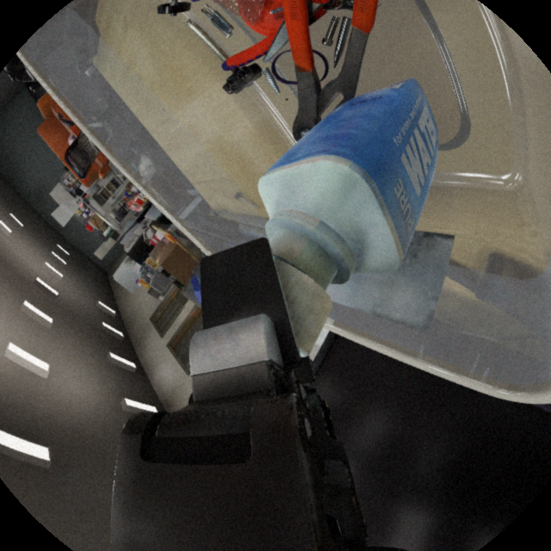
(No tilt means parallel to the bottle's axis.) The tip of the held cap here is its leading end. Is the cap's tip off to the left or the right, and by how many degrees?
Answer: The left, 6°
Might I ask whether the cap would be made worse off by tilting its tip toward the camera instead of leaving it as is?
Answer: No
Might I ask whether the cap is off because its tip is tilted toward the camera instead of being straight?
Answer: No
